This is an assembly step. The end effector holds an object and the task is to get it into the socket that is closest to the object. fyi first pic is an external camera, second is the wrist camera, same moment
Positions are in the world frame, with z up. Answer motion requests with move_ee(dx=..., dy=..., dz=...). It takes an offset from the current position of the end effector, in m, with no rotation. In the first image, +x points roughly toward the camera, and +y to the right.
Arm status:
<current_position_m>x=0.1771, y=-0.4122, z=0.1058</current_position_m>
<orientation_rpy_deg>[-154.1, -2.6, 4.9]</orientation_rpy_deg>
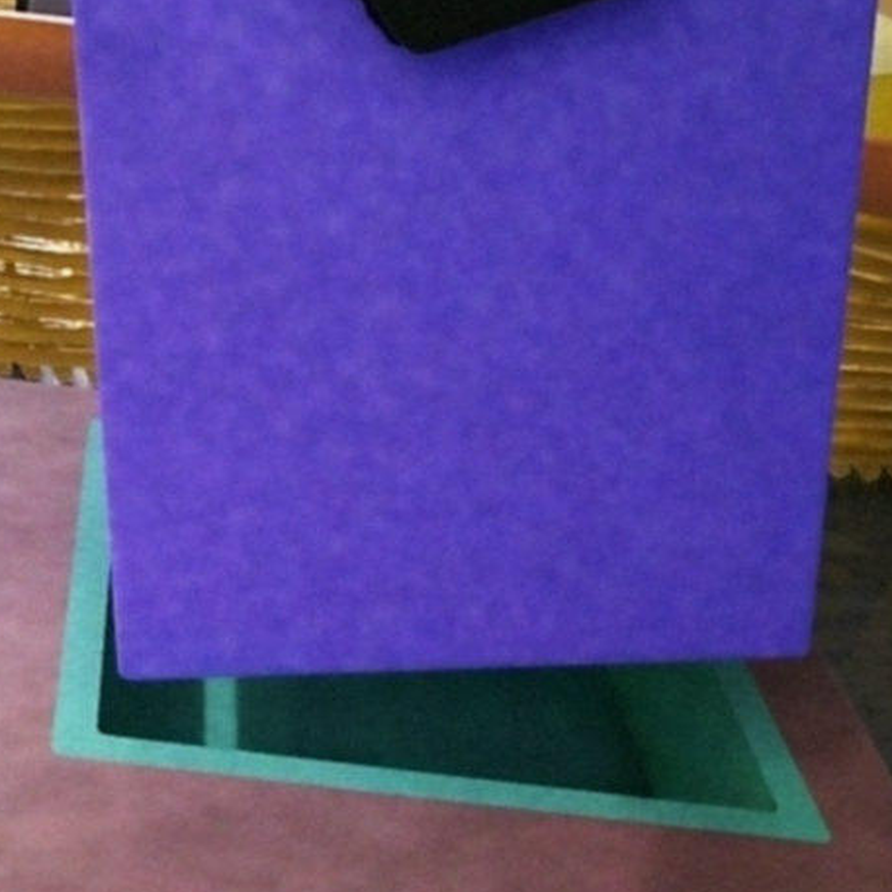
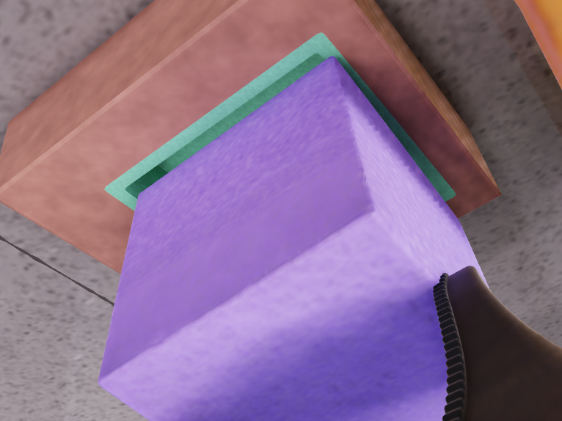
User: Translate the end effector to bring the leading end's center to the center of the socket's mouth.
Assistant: move_ee(dx=0.0028, dy=-0.0007, dz=-0.0069)
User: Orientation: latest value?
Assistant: [-154.1, -2.6, 4.9]
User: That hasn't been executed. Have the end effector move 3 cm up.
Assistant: move_ee(dx=0.0000, dy=0.0000, dz=0.0300)
